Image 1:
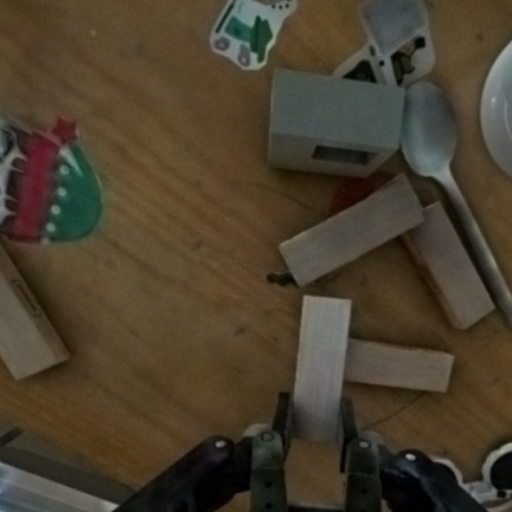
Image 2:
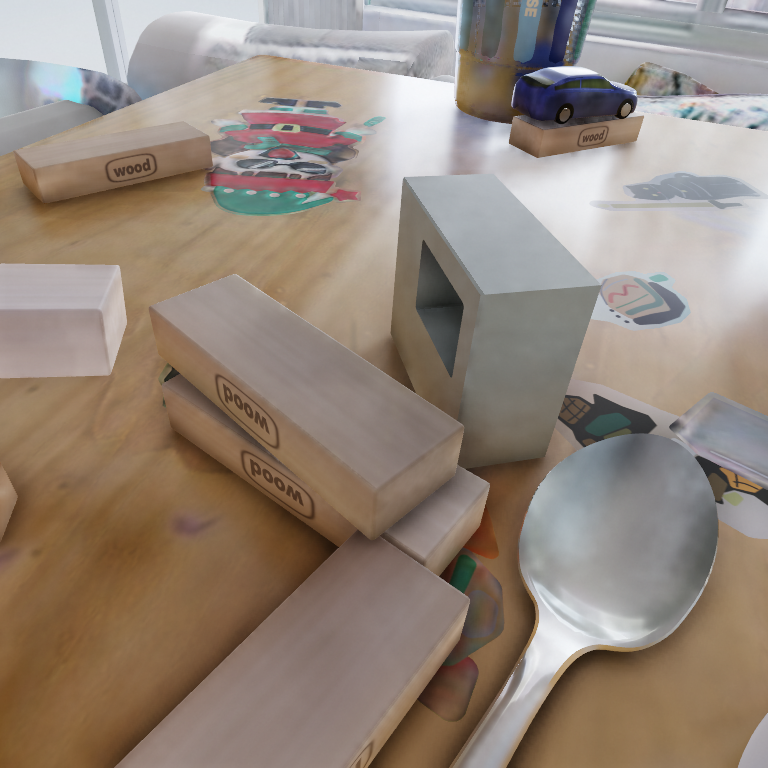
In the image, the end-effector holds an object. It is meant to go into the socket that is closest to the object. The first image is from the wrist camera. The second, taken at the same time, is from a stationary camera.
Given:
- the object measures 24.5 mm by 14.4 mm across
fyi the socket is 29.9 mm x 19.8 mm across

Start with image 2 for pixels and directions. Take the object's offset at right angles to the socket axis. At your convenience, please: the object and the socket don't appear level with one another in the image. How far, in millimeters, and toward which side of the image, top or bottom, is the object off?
Toward the top, 3 mm
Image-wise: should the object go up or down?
Down
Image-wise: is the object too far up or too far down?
Too far up
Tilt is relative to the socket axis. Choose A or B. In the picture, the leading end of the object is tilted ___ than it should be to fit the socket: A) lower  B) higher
A
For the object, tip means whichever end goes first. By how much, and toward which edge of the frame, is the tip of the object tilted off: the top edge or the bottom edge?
4.5° toward the bottom edge
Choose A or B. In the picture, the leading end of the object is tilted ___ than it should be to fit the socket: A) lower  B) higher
A
